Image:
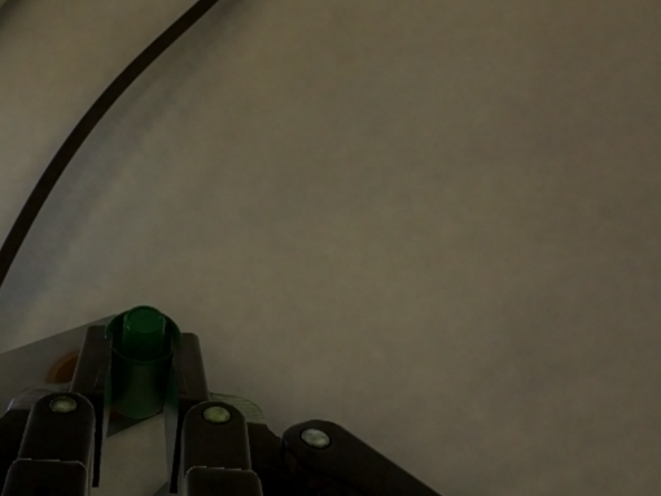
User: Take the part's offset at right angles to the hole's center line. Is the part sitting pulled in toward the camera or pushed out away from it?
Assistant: Pulled in toward the camera, 6 mm.

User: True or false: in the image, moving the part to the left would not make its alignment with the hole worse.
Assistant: True

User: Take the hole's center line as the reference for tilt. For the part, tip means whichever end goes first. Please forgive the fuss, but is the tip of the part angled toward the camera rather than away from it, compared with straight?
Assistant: No

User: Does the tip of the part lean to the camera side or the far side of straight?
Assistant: It leans to the far side, by 4°.
